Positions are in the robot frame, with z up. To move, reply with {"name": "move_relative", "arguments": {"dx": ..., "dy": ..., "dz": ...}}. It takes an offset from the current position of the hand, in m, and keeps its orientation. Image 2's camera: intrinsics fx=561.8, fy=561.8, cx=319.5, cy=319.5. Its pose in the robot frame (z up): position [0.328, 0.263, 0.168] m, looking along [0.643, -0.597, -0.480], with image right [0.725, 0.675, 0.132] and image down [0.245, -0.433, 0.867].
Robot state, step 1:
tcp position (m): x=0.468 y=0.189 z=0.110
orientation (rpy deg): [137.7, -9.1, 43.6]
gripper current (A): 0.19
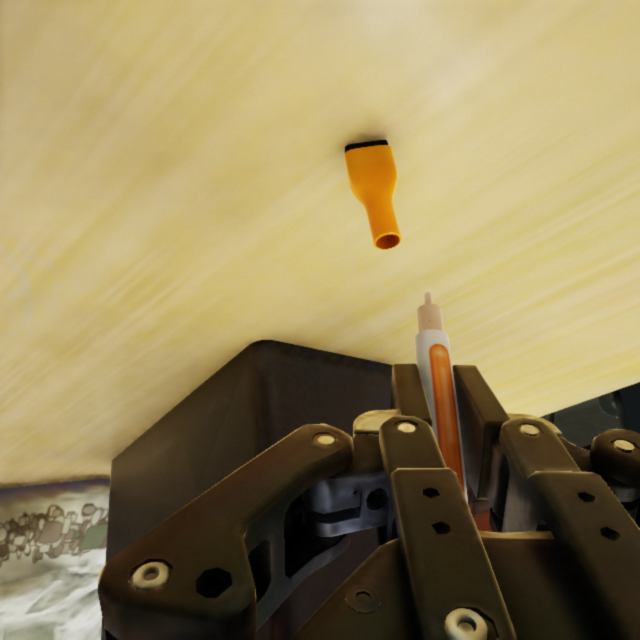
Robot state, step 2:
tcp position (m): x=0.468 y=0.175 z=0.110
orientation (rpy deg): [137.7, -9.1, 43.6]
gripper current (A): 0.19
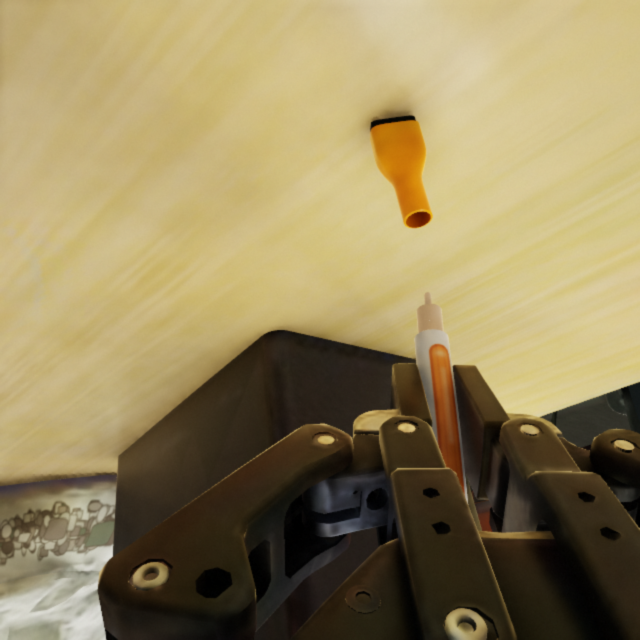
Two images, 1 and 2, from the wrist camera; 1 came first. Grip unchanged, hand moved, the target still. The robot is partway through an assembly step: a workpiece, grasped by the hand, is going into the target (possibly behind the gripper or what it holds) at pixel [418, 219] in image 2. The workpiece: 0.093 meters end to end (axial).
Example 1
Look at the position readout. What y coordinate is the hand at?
0.175

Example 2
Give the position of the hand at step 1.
x=0.468 y=0.189 z=0.110

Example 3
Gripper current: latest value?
0.19 A

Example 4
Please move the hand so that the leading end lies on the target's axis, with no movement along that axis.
{"name": "move_relative", "arguments": {"dx": 0.002, "dy": 0.003, "dz": 0.000}}

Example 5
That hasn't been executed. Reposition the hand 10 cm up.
{"name": "move_relative", "arguments": {"dx": 0.000, "dy": 0.000, "dz": 0.100}}
